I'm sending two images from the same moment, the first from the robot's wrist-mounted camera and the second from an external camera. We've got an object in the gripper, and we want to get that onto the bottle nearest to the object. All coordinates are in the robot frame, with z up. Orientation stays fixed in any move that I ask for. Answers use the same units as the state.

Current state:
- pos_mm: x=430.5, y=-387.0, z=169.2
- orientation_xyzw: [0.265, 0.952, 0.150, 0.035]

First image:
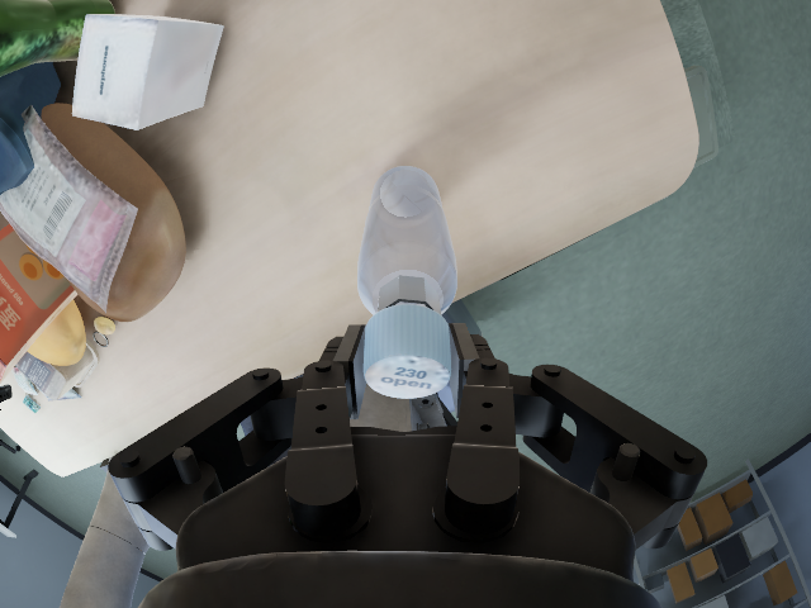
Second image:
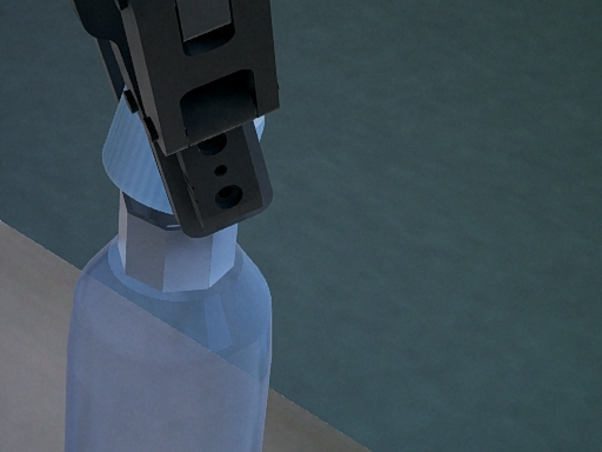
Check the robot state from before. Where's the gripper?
x=430.5, y=-387.0, z=169.2
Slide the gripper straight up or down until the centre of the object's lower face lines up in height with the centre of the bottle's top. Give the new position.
x=430.5, y=-387.0, z=162.7
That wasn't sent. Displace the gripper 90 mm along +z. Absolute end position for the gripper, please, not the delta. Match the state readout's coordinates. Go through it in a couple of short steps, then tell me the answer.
Now at x=430.5, y=-387.0, z=169.2
Move by x=0.0, y=0.0, z=90.0
x: 430.5 + 0.0 = 430.5
y: -387.0 + 0.0 = -387.0
z: 169.2 + 90.0 = 259.2
So: x=430.5, y=-387.0, z=259.2
